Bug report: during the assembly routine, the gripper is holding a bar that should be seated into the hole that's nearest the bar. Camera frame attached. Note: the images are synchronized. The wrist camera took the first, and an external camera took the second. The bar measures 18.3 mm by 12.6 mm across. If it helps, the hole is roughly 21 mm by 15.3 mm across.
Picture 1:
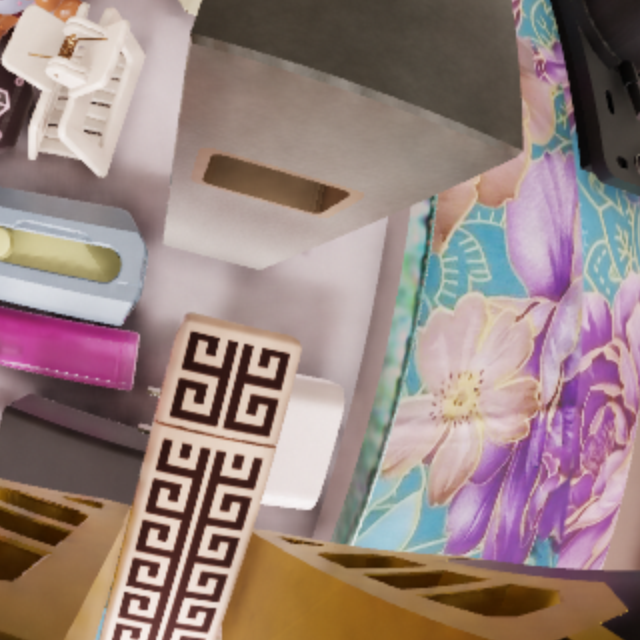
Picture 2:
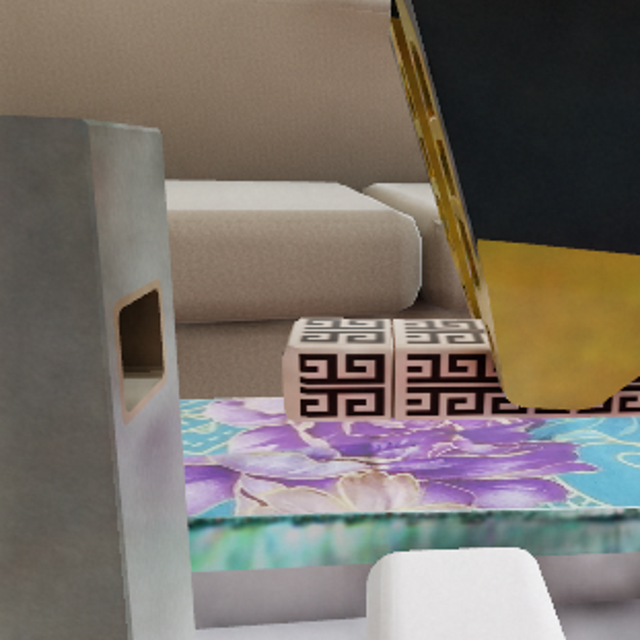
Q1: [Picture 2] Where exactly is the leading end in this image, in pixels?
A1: [288, 367]
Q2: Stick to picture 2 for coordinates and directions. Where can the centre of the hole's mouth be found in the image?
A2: [143, 346]
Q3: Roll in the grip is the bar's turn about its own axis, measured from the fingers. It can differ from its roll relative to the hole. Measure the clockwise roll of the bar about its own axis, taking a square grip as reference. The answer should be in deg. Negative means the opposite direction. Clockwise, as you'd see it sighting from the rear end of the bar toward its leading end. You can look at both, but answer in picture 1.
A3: -1
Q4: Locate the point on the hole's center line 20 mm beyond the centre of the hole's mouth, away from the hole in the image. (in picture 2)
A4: [278, 346]
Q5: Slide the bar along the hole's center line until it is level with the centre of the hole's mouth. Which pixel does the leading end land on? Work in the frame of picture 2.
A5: [146, 368]
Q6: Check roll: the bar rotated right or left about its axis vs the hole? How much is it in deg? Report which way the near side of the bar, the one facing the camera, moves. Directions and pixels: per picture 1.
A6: Left, 3 degrees
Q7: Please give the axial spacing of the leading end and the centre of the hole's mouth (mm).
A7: 21.3 mm
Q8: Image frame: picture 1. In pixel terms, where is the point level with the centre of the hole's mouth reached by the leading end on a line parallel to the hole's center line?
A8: [271, 194]
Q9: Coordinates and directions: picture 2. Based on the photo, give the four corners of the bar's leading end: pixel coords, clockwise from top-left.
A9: [292, 316], [294, 385], [283, 423], [280, 345]
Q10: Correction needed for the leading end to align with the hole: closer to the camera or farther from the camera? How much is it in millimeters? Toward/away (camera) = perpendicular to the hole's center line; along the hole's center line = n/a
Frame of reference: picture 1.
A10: Closer, 3.8 mm
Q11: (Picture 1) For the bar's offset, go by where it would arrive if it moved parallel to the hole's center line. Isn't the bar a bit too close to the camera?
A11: No
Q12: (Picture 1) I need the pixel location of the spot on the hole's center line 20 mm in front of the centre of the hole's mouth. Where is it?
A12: [242, 315]
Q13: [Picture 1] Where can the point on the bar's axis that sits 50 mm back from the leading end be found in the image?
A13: [167, 597]
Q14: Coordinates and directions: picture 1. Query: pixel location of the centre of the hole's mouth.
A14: [272, 187]
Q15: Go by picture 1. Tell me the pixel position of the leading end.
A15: [241, 324]
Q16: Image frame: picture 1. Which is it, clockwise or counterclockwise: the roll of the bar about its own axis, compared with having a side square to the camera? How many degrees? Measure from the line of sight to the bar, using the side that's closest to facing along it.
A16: Clockwise, 8 degrees
